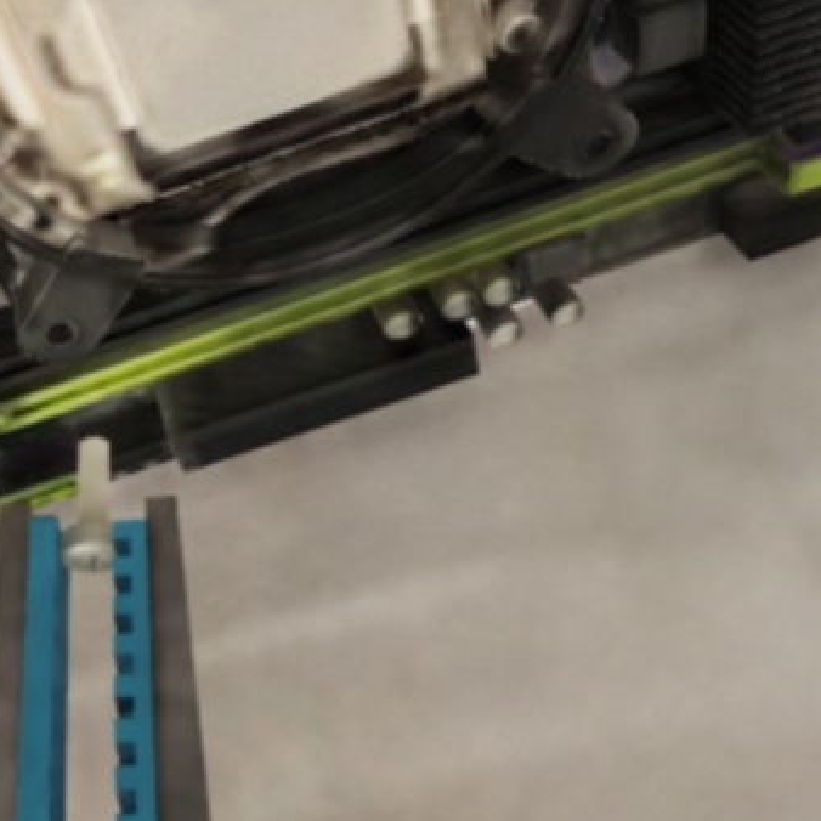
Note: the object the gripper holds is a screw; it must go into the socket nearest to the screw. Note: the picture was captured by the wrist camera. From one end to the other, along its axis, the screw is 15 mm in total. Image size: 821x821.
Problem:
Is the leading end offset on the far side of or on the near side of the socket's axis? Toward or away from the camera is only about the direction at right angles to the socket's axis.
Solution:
far side
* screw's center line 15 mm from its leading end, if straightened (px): (112, 549)
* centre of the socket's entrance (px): (60, 335)
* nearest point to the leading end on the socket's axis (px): (75, 436)
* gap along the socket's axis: 0.017 m
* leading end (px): (94, 442)
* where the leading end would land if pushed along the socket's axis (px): (77, 341)
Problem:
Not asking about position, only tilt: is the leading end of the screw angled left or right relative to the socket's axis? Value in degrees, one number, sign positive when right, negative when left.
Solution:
9
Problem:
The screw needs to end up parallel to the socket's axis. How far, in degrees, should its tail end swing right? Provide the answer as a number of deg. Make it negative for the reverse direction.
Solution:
9
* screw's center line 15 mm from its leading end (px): (93, 561)
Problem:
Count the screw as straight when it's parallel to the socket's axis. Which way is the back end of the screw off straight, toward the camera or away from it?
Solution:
Away from the camera, by 8°.
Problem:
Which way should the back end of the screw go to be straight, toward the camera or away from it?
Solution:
Toward the camera, by 8°.
